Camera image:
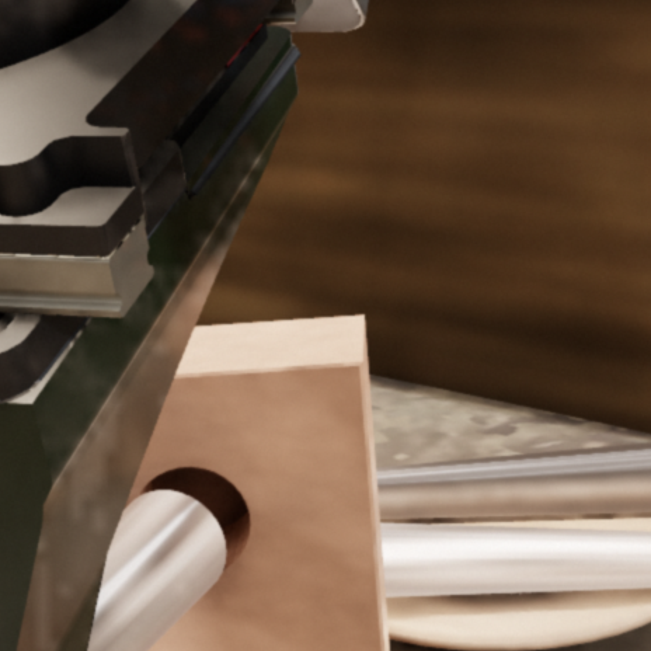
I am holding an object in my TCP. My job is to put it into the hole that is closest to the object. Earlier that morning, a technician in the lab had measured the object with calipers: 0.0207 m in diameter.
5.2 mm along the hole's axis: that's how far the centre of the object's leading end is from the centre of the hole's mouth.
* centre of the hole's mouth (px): [191, 523]
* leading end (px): [172, 543]
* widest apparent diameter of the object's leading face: 116 px
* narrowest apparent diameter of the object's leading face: 98 px
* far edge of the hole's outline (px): [173, 575]
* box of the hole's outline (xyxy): [132, 467, 250, 577]
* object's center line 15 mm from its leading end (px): [138, 577]
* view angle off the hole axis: 22.0°
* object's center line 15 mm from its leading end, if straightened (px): [161, 576]
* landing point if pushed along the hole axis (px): [176, 532]

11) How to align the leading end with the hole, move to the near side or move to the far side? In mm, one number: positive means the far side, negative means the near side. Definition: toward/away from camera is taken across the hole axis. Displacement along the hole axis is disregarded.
-2.7

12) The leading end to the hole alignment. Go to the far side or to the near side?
near side

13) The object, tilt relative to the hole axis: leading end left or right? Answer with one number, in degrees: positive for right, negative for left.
14.0

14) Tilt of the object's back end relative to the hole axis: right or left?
left

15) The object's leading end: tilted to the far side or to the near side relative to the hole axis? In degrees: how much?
near side, 7.1°

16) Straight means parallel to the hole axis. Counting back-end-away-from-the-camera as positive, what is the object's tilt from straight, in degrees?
7.1 degrees
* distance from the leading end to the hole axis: 3.3 mm
